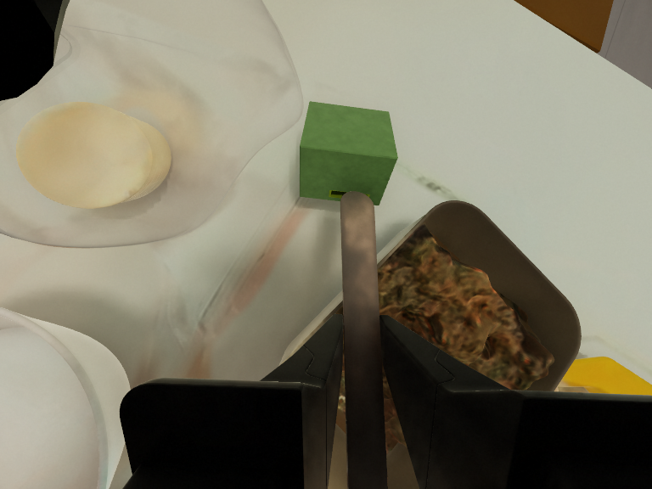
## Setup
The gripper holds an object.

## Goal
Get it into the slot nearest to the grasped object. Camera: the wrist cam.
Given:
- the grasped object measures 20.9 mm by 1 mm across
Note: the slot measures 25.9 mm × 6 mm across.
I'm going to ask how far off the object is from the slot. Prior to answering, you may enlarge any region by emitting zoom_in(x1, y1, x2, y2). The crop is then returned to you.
zoom_in(250, 100, 470, 320)
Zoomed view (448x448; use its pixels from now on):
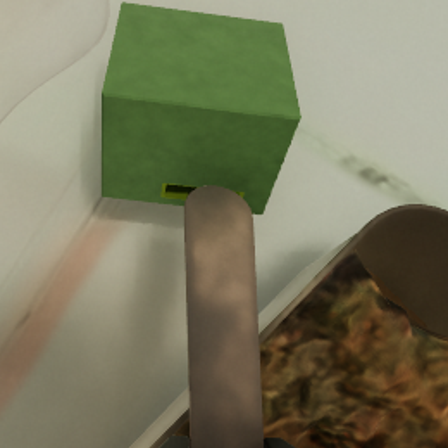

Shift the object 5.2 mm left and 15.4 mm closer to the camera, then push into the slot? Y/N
No. That move goes the wrong way. Turn the object 5.4 degrees counterclockwise, as seen from its tail end. Shift the object 5.2 mm left and 15.4 mm farther from the camera. Then push it straight in.

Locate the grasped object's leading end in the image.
x=217, y=186

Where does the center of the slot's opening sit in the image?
x=202, y=194

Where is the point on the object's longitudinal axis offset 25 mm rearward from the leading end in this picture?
x=220, y=251

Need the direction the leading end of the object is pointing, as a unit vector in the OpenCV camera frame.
[0.05, -0.83, 0.55]

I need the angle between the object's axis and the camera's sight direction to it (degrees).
43.8

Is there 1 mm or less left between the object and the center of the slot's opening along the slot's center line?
No

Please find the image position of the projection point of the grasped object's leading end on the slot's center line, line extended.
x=201, y=222

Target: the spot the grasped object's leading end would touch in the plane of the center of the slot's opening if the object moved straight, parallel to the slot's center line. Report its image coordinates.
x=217, y=158

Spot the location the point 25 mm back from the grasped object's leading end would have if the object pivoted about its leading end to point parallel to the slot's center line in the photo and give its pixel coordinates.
x=219, y=249
